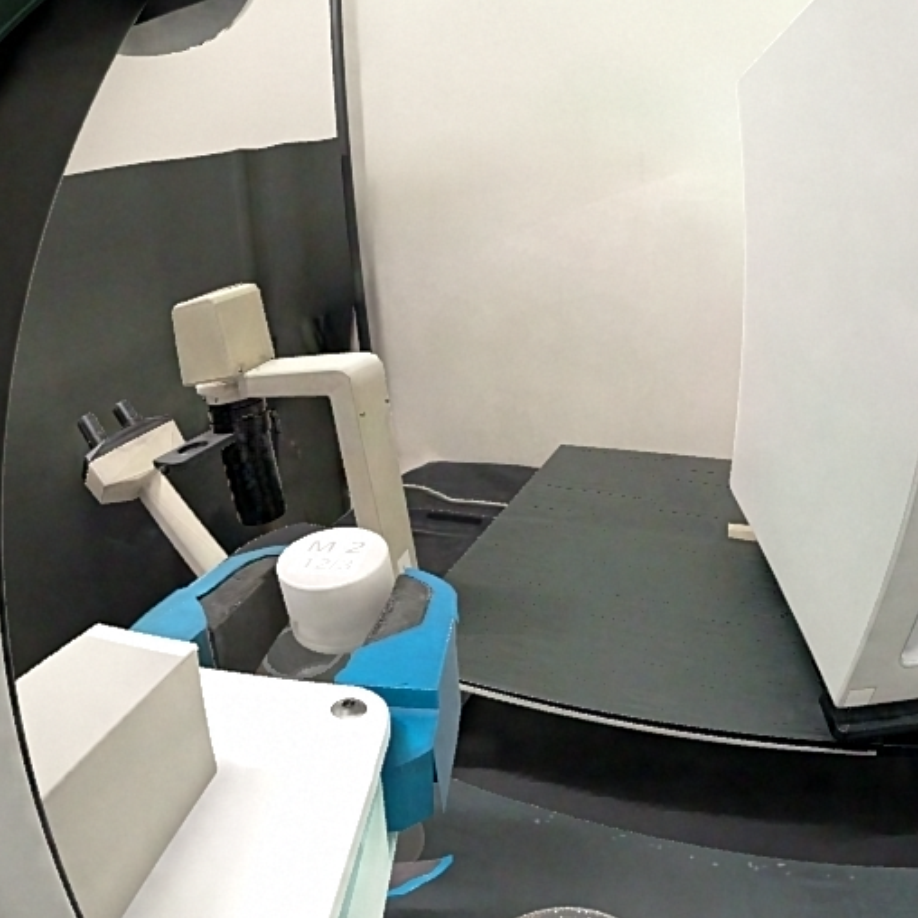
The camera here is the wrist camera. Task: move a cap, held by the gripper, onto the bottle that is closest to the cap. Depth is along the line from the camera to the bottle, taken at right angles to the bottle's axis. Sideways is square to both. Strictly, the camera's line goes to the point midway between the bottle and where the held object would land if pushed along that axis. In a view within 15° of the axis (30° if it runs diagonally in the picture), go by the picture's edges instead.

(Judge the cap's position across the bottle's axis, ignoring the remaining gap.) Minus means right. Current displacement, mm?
-19.4 mm

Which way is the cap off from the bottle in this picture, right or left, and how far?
Right, 19.4 mm

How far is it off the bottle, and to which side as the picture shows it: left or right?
19.4 mm to the right
